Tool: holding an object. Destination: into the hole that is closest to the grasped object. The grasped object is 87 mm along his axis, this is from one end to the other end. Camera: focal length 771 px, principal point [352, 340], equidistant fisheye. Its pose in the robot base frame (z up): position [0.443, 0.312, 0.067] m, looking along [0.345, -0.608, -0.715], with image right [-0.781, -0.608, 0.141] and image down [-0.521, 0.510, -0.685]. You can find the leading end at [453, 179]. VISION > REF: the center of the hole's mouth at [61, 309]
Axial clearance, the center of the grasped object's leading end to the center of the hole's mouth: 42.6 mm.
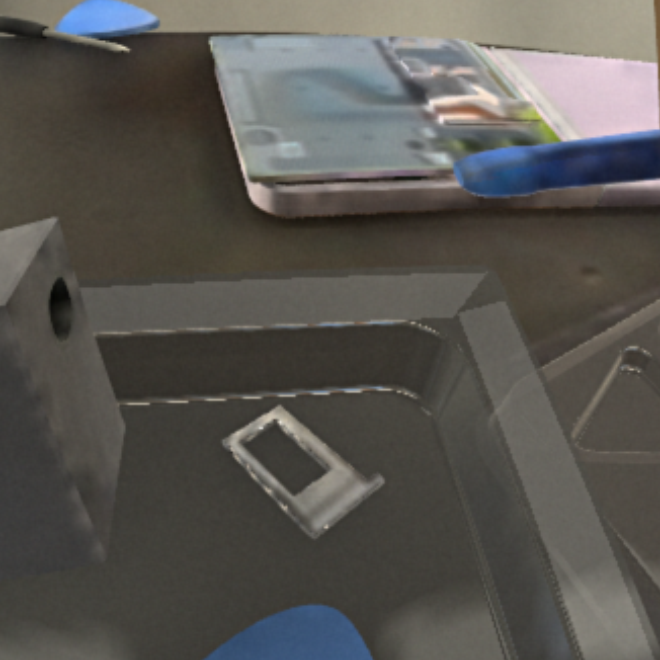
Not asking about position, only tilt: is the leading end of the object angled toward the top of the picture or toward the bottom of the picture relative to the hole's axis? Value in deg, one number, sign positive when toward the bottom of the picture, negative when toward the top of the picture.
-1.4

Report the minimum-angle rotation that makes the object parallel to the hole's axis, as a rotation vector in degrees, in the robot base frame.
[0, 1, 1]

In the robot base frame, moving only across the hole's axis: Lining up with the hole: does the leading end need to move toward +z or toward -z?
-z

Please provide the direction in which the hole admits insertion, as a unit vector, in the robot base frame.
[0.62, 0.75, -0.22]

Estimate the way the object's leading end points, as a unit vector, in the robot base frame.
[0.64, 0.74, -0.21]

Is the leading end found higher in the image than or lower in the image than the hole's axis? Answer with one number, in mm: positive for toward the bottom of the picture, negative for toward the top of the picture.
-4.7
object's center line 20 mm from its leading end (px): [623, 155]
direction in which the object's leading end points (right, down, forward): [-0.98, 0.19, -0.08]
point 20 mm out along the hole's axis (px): [248, 266]
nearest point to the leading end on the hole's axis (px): [463, 223]
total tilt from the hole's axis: 1.5°
